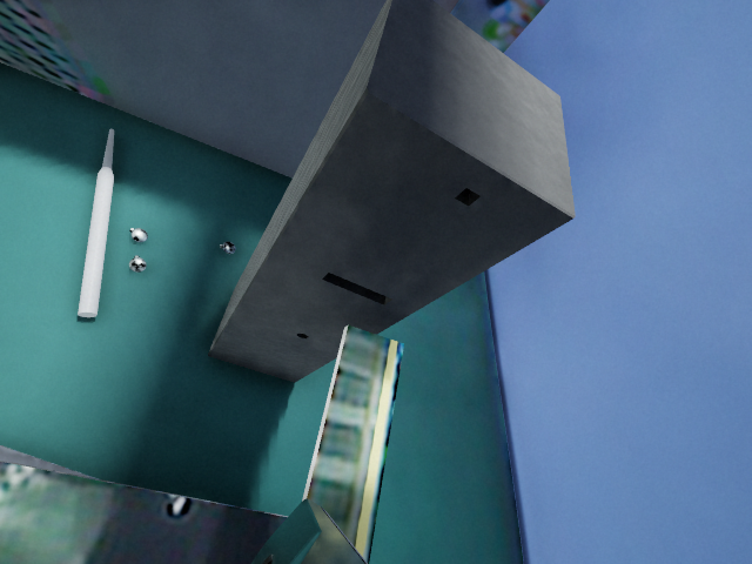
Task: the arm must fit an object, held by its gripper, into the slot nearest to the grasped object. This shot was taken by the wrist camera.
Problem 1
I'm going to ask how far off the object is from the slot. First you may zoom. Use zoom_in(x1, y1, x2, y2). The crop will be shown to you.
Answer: zoom_in(120, 144, 540, 564)
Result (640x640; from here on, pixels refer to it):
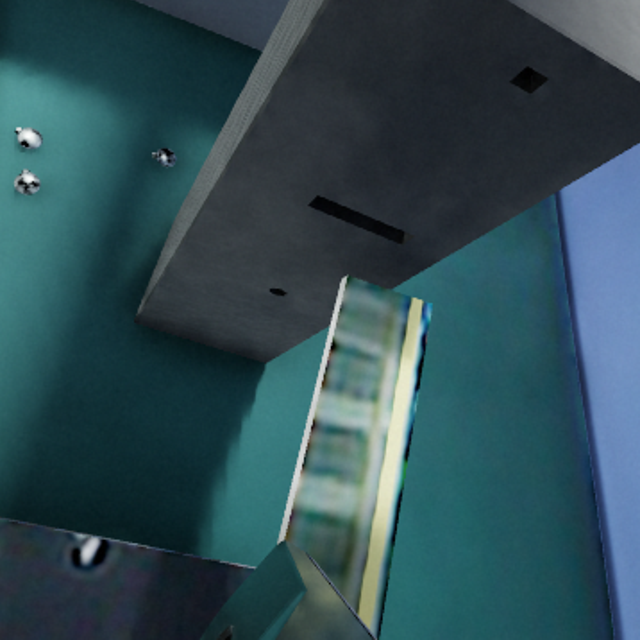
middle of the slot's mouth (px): [362, 221]
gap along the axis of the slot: 8.3 mm
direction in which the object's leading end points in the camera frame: [0.18, -0.87, 0.47]
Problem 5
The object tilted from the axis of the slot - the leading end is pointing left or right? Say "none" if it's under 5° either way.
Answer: none
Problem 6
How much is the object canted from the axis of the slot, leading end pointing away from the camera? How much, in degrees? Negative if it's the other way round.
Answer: -3
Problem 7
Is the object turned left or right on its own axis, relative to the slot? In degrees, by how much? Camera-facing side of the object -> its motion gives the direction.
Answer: left, 2°
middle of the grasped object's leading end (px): [388, 291]
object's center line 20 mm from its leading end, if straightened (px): [367, 405]
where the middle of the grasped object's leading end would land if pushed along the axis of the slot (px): [395, 250]
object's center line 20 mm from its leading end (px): [365, 405]
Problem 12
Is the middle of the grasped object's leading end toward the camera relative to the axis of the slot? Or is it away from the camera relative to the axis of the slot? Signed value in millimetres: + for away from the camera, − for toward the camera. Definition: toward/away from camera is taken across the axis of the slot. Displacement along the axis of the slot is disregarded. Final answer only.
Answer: 8.3
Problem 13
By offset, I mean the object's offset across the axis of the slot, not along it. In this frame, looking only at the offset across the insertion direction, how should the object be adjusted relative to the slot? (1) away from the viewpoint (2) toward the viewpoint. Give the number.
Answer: 2
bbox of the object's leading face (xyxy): [341, 273, 432, 307]
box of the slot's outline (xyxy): [307, 195, 415, 245]
